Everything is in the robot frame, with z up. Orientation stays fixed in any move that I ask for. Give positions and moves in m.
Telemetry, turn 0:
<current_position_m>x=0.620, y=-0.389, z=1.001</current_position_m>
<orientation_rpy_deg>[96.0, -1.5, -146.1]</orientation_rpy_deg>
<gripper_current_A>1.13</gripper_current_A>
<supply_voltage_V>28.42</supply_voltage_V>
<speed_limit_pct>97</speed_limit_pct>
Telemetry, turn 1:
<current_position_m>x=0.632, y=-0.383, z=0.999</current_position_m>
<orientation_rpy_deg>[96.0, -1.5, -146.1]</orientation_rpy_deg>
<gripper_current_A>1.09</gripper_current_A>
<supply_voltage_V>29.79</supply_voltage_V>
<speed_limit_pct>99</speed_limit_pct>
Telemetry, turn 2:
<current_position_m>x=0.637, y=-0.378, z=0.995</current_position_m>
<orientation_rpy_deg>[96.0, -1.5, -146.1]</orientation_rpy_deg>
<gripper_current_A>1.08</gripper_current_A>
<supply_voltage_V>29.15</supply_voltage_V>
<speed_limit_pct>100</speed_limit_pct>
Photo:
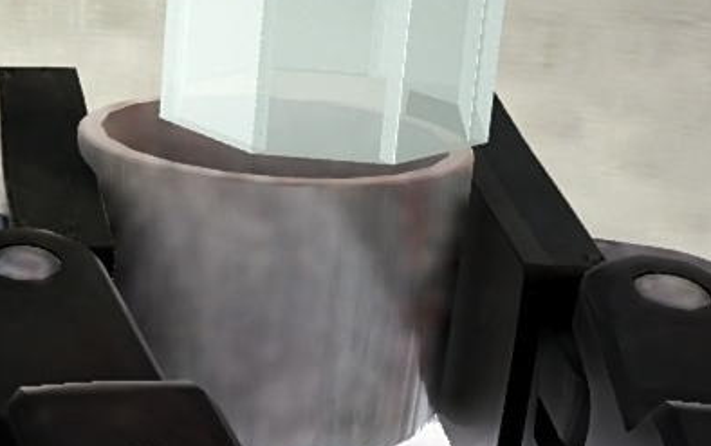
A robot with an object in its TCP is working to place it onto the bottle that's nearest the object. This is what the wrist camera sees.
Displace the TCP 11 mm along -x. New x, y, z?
x=0.626, y=-0.378, z=0.995

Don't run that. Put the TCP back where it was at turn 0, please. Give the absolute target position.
x=0.620, y=-0.389, z=1.001

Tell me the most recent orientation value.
[96.0, -1.5, -146.1]
